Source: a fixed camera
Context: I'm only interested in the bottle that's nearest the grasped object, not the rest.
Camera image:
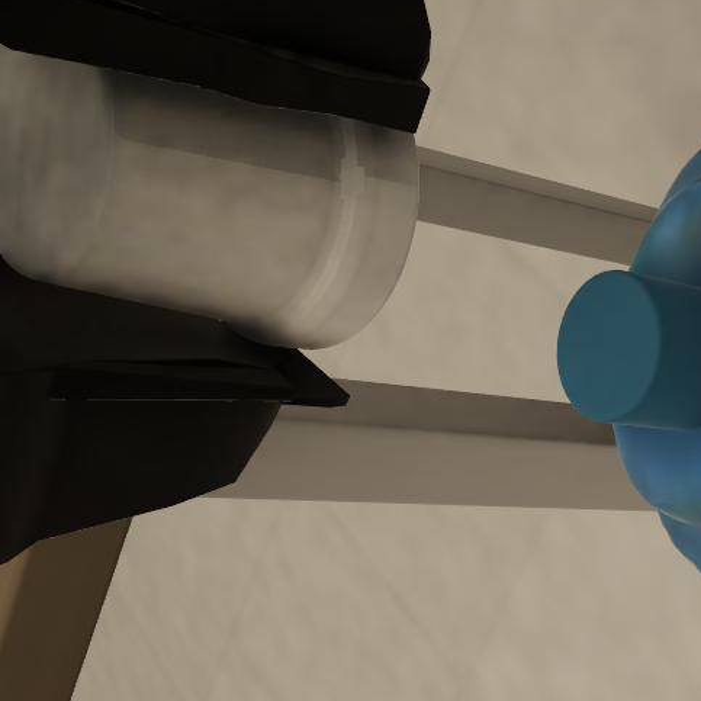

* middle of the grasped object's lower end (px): [322, 199]
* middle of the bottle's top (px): [604, 345]
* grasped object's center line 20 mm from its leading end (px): [91, 153]
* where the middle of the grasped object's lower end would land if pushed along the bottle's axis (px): [610, 260]
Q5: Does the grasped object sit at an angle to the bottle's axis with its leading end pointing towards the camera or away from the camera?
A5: away
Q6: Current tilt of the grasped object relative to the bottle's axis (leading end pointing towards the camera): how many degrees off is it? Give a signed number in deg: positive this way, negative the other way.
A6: -6
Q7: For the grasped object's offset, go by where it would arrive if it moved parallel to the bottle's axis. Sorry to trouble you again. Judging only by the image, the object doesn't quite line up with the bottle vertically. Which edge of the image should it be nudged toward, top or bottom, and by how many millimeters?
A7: Bottom, 8.4 mm
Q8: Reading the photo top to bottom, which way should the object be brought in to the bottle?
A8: Toward the bottom
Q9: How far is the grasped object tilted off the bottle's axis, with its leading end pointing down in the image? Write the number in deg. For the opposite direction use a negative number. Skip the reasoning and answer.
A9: -1
